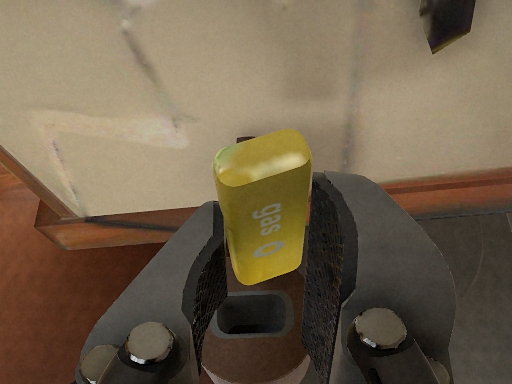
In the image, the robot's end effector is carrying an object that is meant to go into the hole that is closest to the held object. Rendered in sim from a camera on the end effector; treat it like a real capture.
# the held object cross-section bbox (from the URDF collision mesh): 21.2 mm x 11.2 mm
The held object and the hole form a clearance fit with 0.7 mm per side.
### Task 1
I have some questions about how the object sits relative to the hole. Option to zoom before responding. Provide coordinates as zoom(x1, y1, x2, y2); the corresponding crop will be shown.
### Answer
zoom(150, 130, 390, 370)
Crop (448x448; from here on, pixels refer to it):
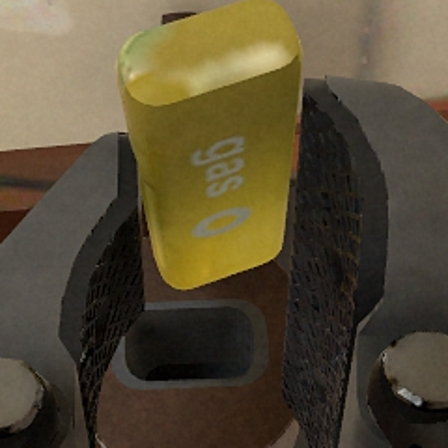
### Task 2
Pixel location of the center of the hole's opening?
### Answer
[189, 343]
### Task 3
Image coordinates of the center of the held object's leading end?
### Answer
[218, 250]
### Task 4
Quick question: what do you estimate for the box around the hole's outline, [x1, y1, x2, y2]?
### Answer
[124, 306, 254, 381]
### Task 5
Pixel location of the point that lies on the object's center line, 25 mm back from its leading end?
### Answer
[215, 186]
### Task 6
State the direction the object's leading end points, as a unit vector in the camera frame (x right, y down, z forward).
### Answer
[0.04, 0.50, 0.87]
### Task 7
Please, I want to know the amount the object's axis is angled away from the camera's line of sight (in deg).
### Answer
22
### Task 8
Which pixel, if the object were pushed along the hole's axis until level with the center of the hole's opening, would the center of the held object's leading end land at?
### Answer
[220, 278]
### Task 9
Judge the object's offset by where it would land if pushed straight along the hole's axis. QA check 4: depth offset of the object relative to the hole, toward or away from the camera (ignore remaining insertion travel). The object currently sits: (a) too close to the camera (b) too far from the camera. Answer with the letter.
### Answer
b
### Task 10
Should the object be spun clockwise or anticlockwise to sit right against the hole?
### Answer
clockwise
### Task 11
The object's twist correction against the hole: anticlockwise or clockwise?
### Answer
The twist correction is clockwise.
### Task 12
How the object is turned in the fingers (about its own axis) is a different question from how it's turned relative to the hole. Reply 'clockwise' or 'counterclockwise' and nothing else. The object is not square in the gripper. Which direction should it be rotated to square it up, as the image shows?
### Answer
clockwise
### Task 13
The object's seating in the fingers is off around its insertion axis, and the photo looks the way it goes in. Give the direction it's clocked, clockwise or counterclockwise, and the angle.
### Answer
counterclockwise, 21°
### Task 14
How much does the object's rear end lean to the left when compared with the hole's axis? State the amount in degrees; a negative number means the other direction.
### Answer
0
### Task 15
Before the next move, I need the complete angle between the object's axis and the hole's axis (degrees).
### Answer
0
